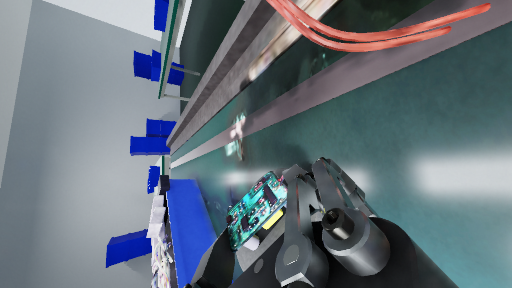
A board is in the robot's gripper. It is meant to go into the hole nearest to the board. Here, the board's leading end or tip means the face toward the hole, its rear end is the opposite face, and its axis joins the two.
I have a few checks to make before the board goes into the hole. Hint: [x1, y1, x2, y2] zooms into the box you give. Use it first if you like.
[230, 138, 380, 288]
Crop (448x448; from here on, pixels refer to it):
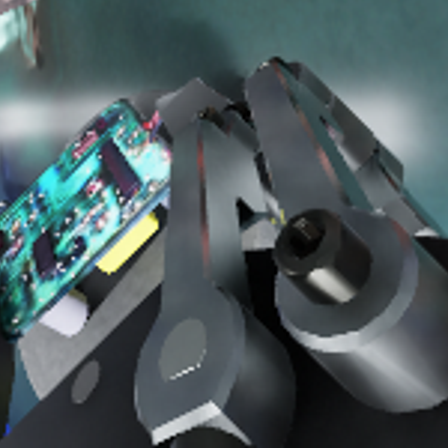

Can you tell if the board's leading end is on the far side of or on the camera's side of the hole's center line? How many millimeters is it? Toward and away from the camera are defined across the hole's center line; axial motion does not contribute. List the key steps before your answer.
Leading end at [119, 237], hole at [113, 230]
Gap along the axis ≈ 7.2 mm
Pushed straight in, it lands at [135, 245]
Its miss has a component of 25.5 px towards the camera
Scale that way ≈ 2.25 px/mm
Offset = 25.5 / 2.25 = 11.3 mm
Final answer: 11.3 mm to the camera's side

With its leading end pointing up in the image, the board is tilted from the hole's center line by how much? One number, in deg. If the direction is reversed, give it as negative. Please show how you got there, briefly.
Leading end at [119, 237]
20 mm back along its center line: [75, 205]
If it were straight, that would be at [71, 215]
The difference has a component of 10.7 px up in the image
At about 3.79 px/mm, that's 10.7 / 3.79 = 2.8 mm
Its rear end leans asin(2.8 / 20) = 8° that way, so its leading end points down in the image
Final answer: -8

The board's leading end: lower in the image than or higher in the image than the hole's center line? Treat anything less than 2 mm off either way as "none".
none
